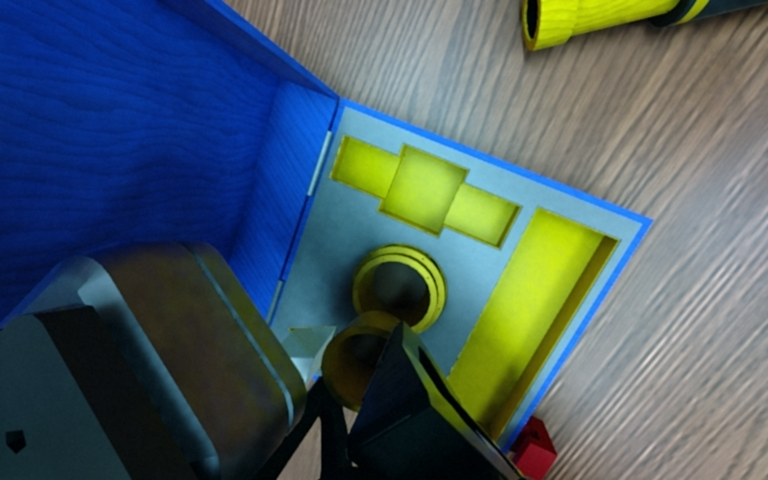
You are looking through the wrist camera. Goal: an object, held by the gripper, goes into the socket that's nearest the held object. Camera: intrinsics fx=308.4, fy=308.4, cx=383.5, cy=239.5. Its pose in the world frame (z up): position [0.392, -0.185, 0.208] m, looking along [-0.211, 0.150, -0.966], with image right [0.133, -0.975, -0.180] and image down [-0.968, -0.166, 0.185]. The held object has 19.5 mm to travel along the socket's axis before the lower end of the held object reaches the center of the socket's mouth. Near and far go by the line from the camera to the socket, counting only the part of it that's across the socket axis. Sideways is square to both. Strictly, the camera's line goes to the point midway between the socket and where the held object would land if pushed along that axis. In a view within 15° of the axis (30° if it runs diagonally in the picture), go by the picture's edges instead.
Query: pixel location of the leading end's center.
(377,340)
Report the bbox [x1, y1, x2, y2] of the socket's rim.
[358, 261, 430, 330]
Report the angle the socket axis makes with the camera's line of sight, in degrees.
23
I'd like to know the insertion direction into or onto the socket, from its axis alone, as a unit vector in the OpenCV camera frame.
[0.18, -0.19, 0.97]
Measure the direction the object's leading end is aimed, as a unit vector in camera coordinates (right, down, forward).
[0.13, -0.14, 0.98]
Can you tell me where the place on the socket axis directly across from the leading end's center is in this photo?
(388,309)
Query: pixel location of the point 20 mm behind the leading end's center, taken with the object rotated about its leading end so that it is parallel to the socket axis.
(369,361)
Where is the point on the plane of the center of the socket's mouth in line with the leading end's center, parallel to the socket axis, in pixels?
(384,324)
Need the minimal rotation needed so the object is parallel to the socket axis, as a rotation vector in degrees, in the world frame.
[-2, -3, 0]
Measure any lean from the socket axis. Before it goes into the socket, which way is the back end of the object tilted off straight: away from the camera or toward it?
The back end is tilted 3° toward the camera.
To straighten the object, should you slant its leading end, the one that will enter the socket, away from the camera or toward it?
toward
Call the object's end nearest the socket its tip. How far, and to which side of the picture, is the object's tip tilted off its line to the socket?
2° to the left
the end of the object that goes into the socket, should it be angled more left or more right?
right
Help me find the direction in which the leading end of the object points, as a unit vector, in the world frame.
[-0.05, 0.04, -1.00]
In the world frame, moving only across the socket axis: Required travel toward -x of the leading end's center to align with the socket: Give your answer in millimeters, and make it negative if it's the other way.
-18.7
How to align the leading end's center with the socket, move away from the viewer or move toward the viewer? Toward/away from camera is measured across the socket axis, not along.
toward
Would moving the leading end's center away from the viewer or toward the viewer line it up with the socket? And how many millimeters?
19.0 mm toward
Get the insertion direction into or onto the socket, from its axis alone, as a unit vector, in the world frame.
[0.00, 0.00, -1.00]
